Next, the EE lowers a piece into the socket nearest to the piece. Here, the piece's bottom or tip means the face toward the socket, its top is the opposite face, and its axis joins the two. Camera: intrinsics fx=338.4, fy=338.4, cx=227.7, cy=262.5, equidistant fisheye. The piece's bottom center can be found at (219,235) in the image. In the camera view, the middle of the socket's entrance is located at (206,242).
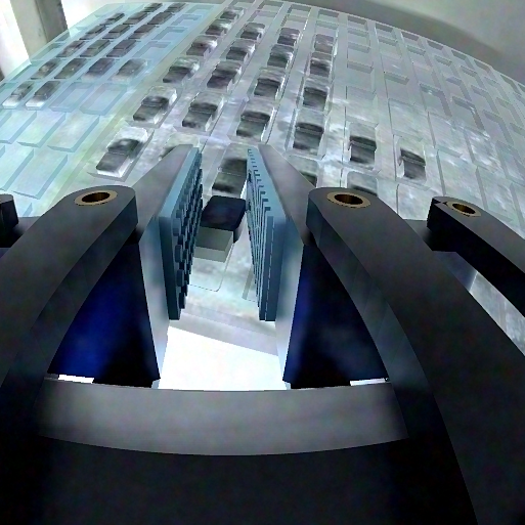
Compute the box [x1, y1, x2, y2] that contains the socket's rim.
[164, 200, 245, 291]
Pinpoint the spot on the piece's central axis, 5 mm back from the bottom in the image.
(218,222)
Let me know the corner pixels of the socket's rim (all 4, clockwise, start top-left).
(196,200), (245,211), (219,291), (164,277)
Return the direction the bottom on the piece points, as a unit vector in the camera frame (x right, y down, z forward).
[0.00, 0.75, 0.66]
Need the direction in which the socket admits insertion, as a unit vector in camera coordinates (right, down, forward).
[-0.01, 0.49, 0.87]
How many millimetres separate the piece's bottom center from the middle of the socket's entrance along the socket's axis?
7.7 mm
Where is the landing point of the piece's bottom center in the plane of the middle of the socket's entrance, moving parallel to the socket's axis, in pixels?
(219,247)
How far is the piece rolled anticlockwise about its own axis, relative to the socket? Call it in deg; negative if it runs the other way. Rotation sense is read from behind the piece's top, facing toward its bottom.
0.8
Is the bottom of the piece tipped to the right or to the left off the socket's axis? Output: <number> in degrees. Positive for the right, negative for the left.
-0.9
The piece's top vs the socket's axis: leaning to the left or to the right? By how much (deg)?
0.9° right
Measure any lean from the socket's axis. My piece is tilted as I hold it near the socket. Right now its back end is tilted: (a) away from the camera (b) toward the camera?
a
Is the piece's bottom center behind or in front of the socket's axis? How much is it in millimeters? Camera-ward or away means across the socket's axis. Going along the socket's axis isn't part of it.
2.3 mm in front
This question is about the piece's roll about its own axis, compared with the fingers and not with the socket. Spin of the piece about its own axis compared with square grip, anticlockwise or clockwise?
Clockwise
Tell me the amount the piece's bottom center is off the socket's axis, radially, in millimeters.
5.0
